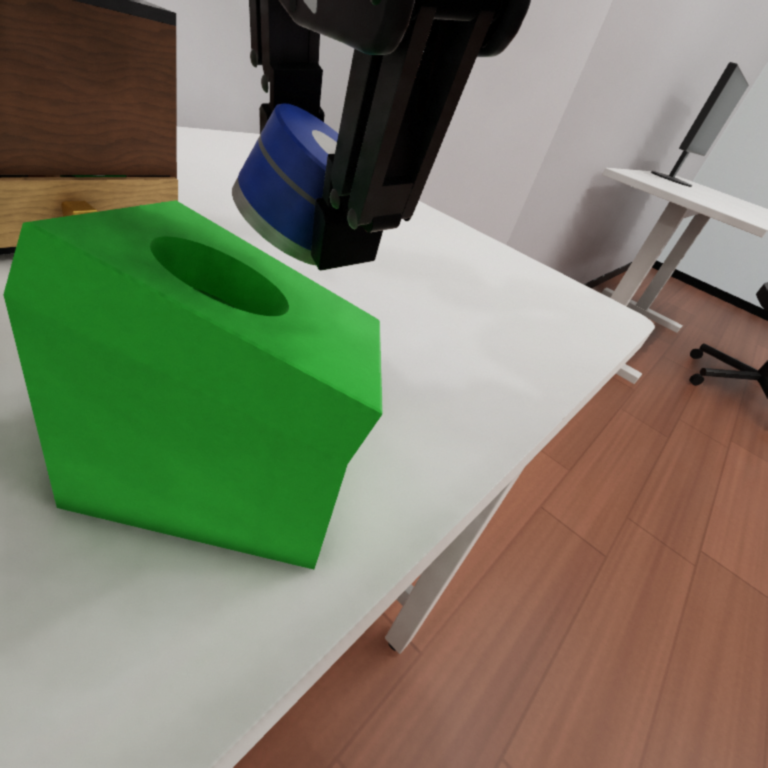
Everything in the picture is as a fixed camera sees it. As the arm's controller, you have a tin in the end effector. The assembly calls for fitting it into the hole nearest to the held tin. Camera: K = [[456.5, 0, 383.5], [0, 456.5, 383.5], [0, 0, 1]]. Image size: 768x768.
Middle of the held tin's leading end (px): [287, 223]
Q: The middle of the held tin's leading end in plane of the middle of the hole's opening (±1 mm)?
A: No
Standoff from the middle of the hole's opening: 22.3 mm
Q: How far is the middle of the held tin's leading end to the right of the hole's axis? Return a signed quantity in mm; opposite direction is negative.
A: 9.9
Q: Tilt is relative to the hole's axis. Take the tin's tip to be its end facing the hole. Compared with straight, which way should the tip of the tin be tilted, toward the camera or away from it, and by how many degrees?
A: Toward the camera, 14°
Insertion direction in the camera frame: [-0.52, 0.78, 0.35]
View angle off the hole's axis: 71°
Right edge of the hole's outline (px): [288, 308]
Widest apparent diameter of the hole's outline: 154 px
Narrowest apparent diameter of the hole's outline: 46 px
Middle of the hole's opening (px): [224, 275]
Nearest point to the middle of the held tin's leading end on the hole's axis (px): [255, 210]
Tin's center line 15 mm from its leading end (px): [313, 184]
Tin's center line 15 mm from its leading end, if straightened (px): [309, 179]
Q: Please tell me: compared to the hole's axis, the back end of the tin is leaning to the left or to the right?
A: Right
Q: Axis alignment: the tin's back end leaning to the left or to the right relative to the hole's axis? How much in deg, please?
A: 6° right
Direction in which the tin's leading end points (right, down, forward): [-0.62, 0.59, 0.51]
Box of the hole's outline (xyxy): [150, 236, 288, 316]
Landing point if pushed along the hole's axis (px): [257, 283]
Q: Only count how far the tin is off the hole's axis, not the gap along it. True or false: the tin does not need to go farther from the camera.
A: True
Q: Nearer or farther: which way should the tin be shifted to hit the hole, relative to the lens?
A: Nearer
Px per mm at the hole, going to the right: 3.5
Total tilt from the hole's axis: 15°
